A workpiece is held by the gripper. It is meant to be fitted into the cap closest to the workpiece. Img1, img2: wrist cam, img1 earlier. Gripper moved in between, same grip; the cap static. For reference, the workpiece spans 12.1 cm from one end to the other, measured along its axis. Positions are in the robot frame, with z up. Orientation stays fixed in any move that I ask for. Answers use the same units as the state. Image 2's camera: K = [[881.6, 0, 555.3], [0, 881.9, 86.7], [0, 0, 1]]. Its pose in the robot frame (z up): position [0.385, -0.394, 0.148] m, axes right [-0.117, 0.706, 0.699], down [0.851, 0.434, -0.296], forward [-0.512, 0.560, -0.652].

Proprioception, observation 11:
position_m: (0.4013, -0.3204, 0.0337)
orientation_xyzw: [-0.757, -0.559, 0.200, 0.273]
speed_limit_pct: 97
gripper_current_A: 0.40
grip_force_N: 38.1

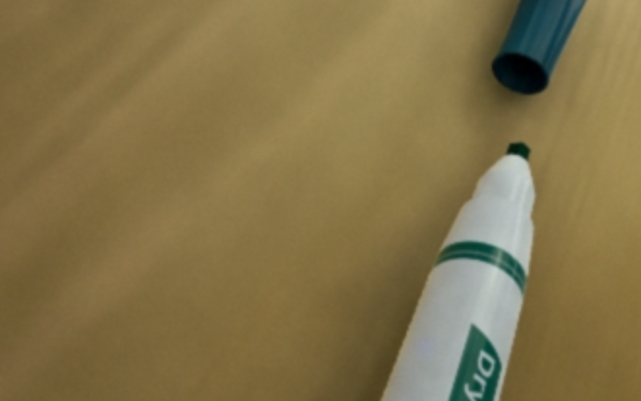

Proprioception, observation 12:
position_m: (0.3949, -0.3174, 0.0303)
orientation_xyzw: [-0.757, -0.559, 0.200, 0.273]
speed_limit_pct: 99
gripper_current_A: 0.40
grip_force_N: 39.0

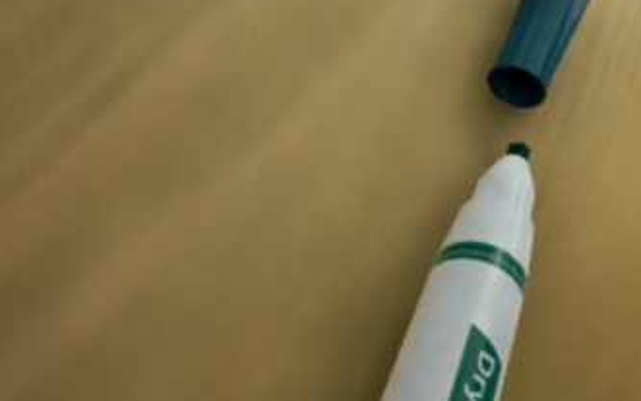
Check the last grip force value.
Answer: 39.0 N
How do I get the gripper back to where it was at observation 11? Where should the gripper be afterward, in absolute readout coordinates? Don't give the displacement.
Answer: (0.4013, -0.3204, 0.0337)
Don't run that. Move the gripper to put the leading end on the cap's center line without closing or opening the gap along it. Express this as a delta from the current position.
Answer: (-0.0012, -0.0045, -0.0027)
